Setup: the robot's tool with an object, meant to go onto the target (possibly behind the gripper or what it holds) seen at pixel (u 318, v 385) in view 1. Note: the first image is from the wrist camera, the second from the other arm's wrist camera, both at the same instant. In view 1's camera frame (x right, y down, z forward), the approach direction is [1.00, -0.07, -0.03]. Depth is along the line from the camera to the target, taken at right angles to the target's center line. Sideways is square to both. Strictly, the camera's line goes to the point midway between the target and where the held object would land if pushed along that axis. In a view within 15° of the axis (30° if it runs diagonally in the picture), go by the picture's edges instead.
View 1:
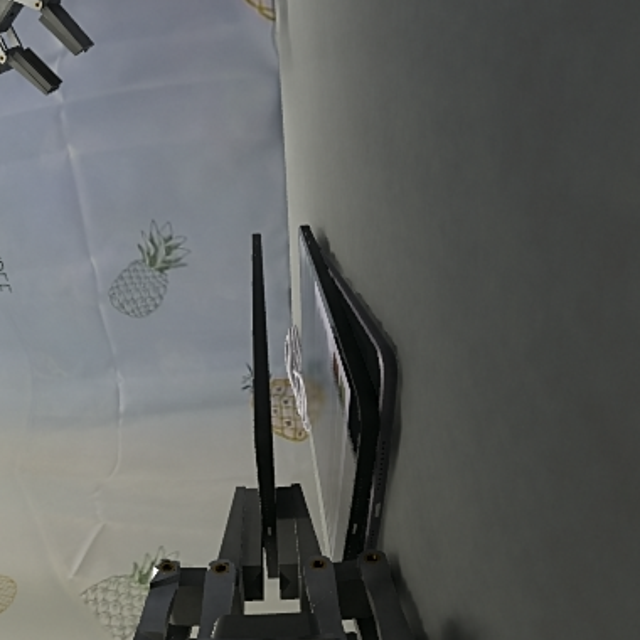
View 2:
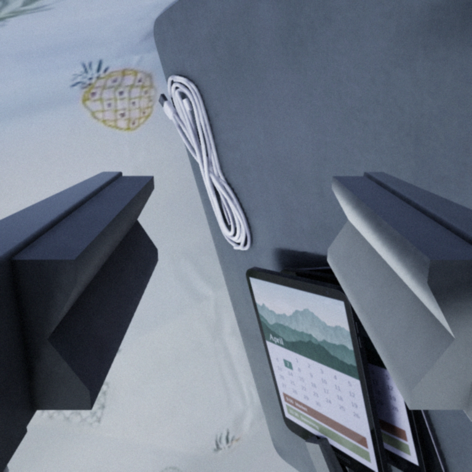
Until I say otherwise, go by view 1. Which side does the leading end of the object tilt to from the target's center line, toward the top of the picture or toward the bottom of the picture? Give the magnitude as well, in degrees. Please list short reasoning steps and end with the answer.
Leading end at [270, 390]
10 mm back along its center line: [253, 390]
If it were straight, that would be at [253, 391]
The difference has a component of 0.2 px toward the top of the picture
At about 1.65 px/mm, that's 0.2 / 1.65 = 0.1 mm
Its rear end leans asin(0.1 / 10) = 1° that way, so its leading end points toward the bottom of the picture
Answer: Down, 1 degree

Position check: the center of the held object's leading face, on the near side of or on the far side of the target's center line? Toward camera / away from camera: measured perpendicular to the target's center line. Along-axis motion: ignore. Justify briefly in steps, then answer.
View 1: leading end at [270, 390], target at [318, 385]
View 2: leading end at [315, 369], target at [347, 369]
Let g be the gap along the axis, d the offset away from view 1's camera, and s the offset downward in view 1
s ≈ 0.6 mm
In view 1 it looks 29.1 mm out along the axis: 0.99 g + 0.11 d = 29.1
In view 2 it looks -16.5 mm across the axis (down is positive): -1.0 d - 0.01 s = -16.5
Solving: g = 27.6 mm, d = 16.5 mm
Answer: Far side

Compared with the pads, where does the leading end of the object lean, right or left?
Right

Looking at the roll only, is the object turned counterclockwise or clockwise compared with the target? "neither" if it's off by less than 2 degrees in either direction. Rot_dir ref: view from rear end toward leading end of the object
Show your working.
Across its leading end, its midline runs from [264, 294] to [273, 458]
Matched to the target, that would run from [264, 291] to [273, 462]
So it's rolled about 3° clockwise
Answer: Clockwise

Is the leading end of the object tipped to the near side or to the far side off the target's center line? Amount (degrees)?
0 degrees

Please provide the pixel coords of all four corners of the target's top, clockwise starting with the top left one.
[297, 220], [362, 412], [336, 594], [301, 375]

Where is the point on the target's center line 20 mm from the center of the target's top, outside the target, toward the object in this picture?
[283, 388]

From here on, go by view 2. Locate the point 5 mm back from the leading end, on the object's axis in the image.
[312, 372]

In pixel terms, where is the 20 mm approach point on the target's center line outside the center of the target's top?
[332, 380]

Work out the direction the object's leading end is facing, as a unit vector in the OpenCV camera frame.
[0.78, -0.35, 0.52]

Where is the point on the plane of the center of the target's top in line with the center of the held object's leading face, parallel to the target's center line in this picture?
[335, 354]

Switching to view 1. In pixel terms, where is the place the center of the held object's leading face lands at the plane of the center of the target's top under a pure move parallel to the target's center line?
[315, 386]

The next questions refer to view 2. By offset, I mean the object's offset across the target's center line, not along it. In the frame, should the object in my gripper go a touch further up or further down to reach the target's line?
down

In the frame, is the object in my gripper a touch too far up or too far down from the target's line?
up
